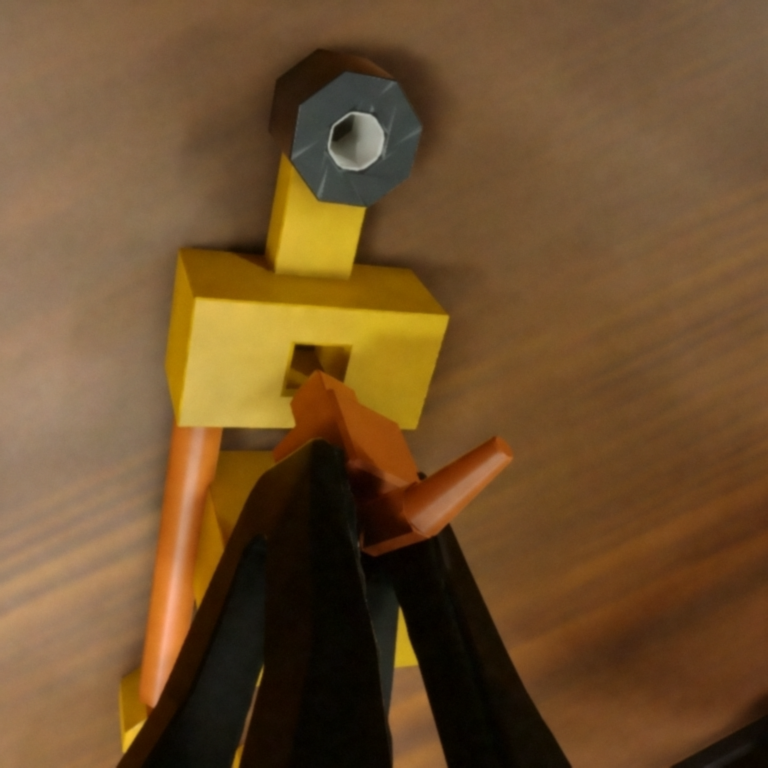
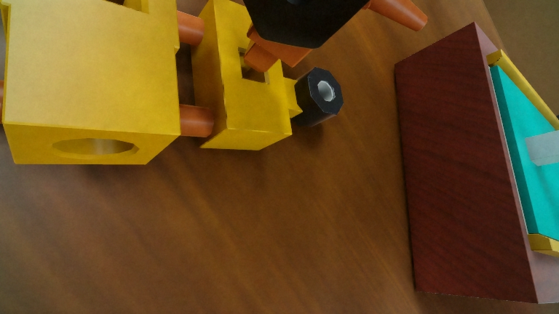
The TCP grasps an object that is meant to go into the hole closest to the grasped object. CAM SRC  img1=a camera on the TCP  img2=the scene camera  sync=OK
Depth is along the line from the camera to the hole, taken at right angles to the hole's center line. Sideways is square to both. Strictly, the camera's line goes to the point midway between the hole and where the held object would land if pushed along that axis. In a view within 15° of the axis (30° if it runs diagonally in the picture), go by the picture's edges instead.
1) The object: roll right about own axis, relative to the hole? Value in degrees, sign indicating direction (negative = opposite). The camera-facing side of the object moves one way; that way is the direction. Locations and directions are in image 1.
+26
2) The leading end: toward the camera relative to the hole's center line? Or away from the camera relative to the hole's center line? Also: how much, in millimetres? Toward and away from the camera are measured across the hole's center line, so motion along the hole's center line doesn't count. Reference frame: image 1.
Away, 2 mm
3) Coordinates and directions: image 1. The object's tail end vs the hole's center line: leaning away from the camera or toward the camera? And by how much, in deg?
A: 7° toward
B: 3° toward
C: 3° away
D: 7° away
C
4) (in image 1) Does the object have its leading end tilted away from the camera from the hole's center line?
No
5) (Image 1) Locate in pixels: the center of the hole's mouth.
[316, 370]
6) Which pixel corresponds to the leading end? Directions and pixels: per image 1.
[318, 386]
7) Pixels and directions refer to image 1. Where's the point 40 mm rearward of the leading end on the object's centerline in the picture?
[378, 568]
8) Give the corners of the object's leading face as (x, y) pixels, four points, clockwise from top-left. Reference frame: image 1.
[315, 364], [346, 381], [321, 408], [290, 392]
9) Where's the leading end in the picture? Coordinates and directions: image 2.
[253, 61]
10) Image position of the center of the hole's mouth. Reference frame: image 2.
[254, 66]
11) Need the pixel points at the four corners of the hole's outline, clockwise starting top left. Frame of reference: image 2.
[239, 48], [264, 55], [268, 82], [242, 76]
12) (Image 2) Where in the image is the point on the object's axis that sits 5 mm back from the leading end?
[261, 52]
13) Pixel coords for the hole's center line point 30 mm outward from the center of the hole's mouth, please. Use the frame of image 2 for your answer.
[321, 6]
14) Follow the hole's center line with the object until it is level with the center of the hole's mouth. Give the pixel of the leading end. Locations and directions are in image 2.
[249, 65]
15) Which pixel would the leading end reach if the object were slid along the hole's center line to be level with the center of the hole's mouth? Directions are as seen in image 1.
[315, 379]
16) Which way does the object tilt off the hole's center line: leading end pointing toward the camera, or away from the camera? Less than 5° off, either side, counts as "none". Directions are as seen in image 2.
none
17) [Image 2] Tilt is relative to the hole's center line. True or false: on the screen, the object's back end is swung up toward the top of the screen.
True
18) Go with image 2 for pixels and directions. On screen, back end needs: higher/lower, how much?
Lower, 5°
